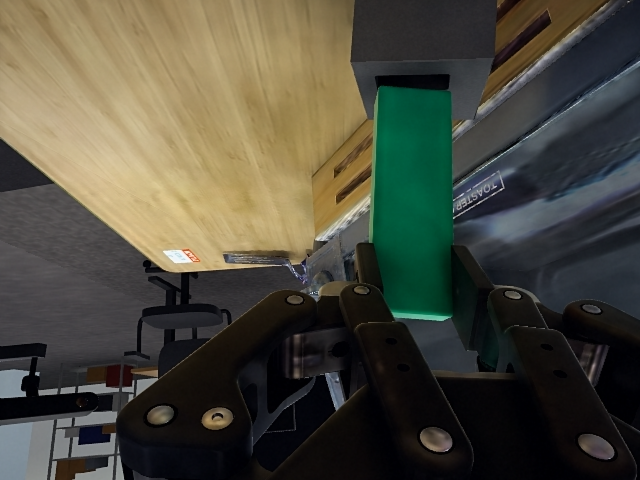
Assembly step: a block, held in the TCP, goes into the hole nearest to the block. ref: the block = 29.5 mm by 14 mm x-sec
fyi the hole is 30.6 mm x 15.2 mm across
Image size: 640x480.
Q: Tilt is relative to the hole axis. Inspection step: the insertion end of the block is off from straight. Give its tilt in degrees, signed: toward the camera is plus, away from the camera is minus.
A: -11°
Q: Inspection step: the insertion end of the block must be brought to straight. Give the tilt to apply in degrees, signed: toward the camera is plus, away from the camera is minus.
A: 11°
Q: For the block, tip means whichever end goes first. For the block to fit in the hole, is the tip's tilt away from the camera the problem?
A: Yes
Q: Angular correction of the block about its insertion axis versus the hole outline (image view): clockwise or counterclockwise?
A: counterclockwise
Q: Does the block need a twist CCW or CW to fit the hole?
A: It needs a 13° twist CCW.
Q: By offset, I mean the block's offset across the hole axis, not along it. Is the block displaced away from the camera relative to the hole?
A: No
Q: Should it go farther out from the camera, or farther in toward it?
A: Farther out from the camera, 3.8 mm.
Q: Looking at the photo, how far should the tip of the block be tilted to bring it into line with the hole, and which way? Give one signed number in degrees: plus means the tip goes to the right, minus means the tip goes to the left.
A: 2°
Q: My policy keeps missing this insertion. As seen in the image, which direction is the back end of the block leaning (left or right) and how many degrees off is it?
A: Right, 2 degrees
